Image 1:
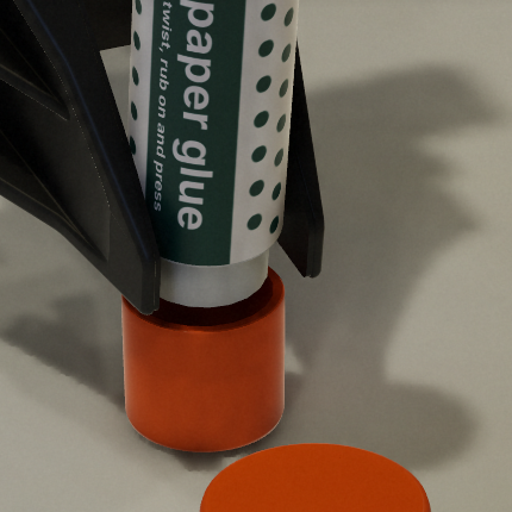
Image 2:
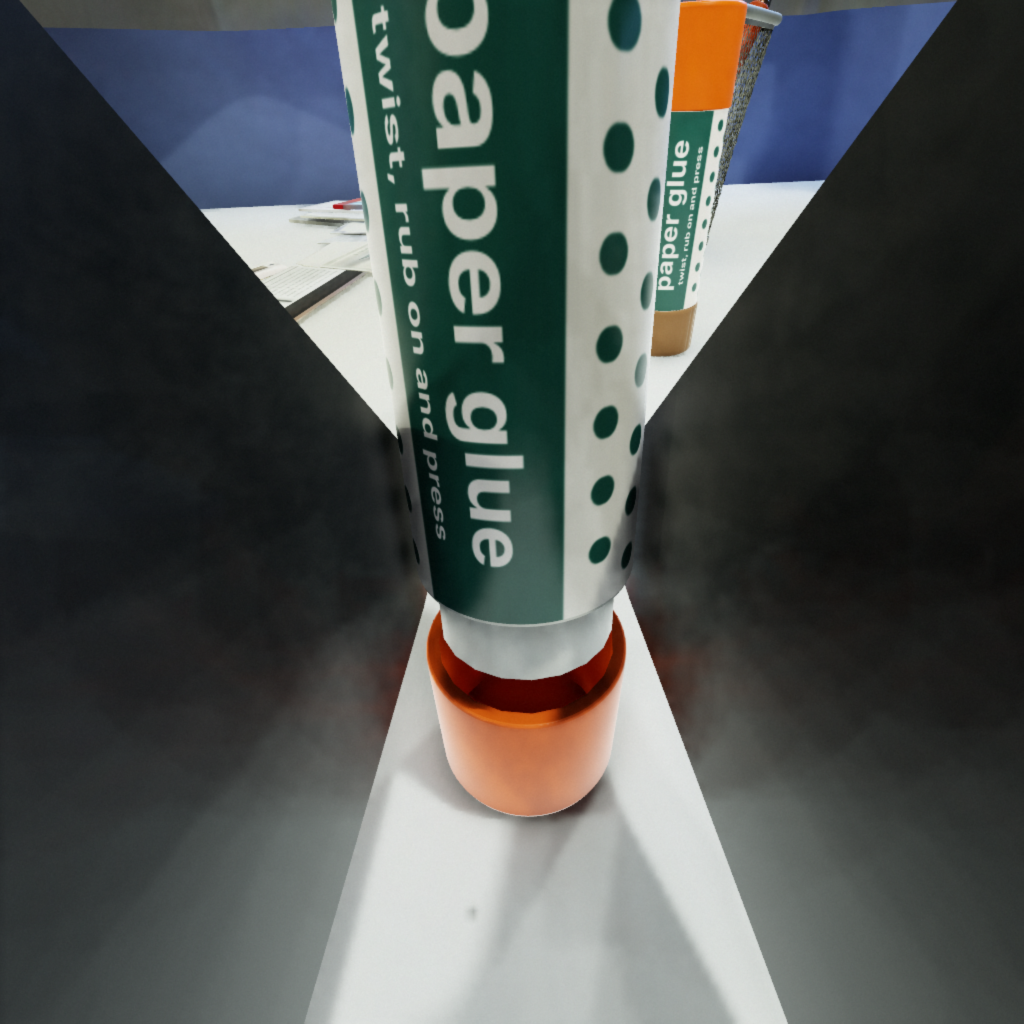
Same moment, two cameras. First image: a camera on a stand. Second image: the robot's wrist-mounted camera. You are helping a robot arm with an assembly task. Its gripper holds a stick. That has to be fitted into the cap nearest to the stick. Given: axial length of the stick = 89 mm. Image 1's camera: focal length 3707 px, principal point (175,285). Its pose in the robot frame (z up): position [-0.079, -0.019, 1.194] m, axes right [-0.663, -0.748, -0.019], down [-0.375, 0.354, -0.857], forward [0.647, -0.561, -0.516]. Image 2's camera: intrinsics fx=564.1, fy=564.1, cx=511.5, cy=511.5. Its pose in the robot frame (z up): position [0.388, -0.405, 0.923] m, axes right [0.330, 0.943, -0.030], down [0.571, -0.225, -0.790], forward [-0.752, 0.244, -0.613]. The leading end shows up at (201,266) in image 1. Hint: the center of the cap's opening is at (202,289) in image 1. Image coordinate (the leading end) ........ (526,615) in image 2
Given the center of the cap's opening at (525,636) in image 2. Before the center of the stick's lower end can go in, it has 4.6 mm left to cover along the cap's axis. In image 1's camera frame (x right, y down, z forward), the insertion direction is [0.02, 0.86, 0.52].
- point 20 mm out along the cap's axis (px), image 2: (523,529)
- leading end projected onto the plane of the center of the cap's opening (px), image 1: (201,288)
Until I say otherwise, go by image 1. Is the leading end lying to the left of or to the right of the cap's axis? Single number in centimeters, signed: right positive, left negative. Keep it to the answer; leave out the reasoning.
0.0
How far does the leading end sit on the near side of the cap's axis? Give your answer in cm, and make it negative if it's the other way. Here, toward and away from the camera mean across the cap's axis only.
0.0
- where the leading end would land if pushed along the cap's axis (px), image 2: (526,637)
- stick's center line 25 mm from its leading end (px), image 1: (207,149)
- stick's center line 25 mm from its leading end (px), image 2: (520,449)
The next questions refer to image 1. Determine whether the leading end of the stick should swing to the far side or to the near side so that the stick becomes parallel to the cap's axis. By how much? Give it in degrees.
6.9° to the near side
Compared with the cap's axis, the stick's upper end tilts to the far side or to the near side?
near side
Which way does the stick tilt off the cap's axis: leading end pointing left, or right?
left
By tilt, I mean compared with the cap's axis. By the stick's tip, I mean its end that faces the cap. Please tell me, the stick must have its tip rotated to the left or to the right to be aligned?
To the right.
